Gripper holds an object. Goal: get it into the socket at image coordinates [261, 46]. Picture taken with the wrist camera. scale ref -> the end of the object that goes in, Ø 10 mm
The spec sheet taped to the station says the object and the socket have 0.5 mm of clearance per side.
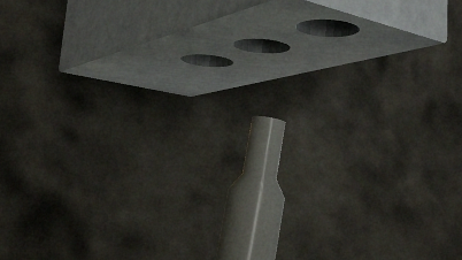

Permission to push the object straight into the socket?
Not yet. Tilt the object's back end 6° to the right, pivoting on its leading end. Shift the object 2.2 mm to the left and 7.7 mm away from the viewer. Then slide it straight in.
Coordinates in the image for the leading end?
(268, 119)
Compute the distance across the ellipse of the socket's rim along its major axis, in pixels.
58
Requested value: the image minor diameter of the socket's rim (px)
14
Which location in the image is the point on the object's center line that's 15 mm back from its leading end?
(254, 204)
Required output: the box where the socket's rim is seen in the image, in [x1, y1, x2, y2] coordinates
[232, 38, 290, 53]
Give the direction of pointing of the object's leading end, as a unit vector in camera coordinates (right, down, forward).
[0.16, -0.96, 0.22]
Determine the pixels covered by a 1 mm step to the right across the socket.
5.2
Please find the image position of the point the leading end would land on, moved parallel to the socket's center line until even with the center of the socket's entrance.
(274, 36)
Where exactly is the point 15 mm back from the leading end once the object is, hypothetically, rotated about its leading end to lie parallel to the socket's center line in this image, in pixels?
(263, 205)
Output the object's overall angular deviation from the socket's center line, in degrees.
6
